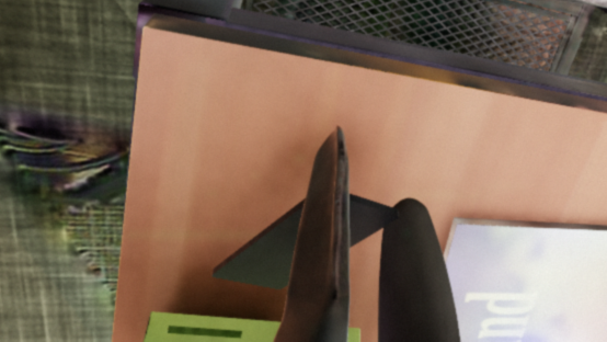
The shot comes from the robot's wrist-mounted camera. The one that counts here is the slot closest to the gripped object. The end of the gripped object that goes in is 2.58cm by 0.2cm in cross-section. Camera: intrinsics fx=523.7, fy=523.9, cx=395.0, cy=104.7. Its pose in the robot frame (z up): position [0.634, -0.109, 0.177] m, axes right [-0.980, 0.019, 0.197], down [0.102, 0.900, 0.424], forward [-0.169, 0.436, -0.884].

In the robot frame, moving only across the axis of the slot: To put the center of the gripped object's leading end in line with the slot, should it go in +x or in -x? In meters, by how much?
+x, 0.0088 m

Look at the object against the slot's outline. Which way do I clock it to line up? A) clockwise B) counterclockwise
A

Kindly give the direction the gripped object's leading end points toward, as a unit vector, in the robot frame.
[0.57, 0.70, -0.43]

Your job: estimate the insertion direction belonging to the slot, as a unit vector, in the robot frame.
[0.30, 0.85, -0.43]

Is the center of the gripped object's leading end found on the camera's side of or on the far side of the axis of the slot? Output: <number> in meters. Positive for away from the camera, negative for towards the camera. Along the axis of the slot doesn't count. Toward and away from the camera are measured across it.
0.0080

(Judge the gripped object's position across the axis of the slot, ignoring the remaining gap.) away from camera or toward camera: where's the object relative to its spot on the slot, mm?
away from camera, 8.0 mm

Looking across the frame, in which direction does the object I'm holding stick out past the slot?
To the right.

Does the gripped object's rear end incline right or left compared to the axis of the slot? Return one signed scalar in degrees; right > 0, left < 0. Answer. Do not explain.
17

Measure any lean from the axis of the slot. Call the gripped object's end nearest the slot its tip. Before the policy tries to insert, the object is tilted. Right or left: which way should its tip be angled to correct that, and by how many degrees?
Right, 17 degrees

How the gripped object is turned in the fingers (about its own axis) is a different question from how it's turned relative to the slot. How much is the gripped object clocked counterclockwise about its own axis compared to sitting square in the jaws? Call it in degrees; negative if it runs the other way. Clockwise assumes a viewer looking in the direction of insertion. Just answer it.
1

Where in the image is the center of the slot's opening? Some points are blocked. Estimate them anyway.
(205, 332)

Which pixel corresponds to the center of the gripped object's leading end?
(246, 280)

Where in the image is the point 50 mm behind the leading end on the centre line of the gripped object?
(328, 225)

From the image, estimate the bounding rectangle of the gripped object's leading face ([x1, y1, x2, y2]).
[210, 271, 280, 289]

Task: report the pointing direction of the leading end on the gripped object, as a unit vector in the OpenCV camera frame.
[-0.63, 0.51, 0.59]

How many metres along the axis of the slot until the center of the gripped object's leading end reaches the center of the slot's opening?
0.0362 m

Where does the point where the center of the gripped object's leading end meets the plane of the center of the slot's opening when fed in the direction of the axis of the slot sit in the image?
(231, 316)
